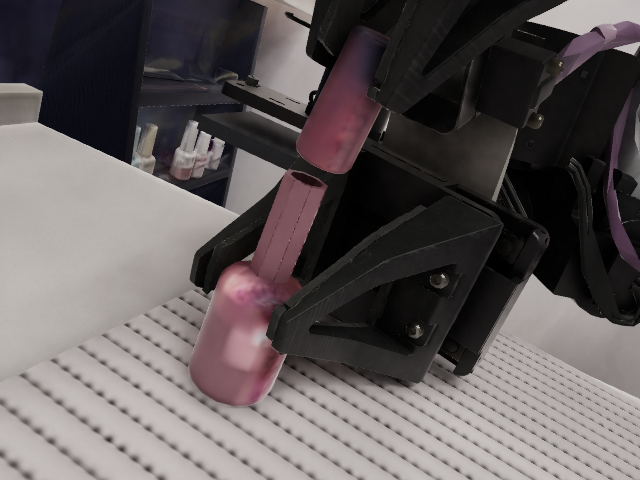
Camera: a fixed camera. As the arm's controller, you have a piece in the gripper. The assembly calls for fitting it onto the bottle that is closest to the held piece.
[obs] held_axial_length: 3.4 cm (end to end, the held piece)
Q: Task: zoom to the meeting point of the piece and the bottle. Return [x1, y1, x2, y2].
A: [190, 10, 460, 280]
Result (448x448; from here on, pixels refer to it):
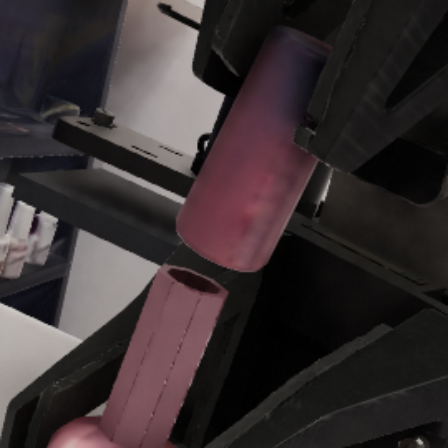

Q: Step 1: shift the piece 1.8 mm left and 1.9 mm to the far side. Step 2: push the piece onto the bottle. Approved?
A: Not yet. That move goes the wrong way. Tilt the piece's back end 4.7 degrees left and 9.7 degrees to the far side, pivoting on its leading end. Shift the piece 1.8 mm left and 1.9 mm to the near side. Then push it straight on.

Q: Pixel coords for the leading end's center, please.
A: (219, 246)

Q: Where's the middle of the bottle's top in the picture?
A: (194, 280)

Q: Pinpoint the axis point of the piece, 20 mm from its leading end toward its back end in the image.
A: (275, 133)

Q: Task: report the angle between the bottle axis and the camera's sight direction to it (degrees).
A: 75.5

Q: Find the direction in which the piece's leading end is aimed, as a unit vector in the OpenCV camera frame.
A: [-0.42, 0.77, 0.49]

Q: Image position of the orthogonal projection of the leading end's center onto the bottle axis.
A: (208, 244)

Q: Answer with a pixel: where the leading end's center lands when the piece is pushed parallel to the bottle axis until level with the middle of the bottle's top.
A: (205, 282)
